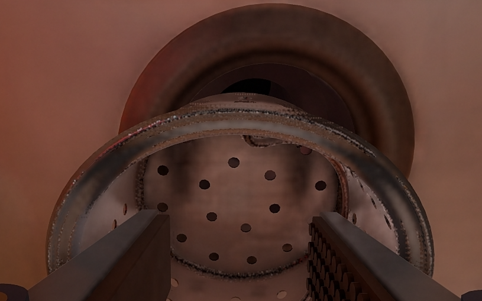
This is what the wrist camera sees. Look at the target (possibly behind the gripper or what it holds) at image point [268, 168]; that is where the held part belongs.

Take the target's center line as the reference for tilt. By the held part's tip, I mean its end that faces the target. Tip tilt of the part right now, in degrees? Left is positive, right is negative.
-4°

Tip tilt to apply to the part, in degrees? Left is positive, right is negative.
+4°

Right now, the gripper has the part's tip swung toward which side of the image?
Right

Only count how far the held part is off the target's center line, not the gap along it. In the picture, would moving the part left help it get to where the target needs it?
No

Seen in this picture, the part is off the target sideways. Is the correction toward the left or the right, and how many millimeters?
Toward the right, 11.3 mm

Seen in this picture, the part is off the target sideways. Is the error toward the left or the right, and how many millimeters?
Toward the left, 11.3 mm

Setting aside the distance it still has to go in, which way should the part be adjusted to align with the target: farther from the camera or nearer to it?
Farther

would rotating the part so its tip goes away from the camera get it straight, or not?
yes
